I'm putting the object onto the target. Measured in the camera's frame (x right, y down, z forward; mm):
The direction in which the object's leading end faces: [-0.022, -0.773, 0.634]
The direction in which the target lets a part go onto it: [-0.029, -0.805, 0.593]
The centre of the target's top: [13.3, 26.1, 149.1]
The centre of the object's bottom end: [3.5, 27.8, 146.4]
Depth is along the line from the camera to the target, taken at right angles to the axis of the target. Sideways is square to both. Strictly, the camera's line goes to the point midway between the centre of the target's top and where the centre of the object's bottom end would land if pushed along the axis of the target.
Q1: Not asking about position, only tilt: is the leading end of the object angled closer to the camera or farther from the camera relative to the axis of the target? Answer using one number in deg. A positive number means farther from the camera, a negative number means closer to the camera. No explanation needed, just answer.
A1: 3.0
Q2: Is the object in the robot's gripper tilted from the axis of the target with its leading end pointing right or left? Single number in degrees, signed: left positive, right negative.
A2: -0.2
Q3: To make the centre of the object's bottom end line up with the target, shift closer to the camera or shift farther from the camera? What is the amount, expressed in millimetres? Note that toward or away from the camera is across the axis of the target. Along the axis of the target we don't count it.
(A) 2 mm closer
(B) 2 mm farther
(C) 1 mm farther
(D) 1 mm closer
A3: B
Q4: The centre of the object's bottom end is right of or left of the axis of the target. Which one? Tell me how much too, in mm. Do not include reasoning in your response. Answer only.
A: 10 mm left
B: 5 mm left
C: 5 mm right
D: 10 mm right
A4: A
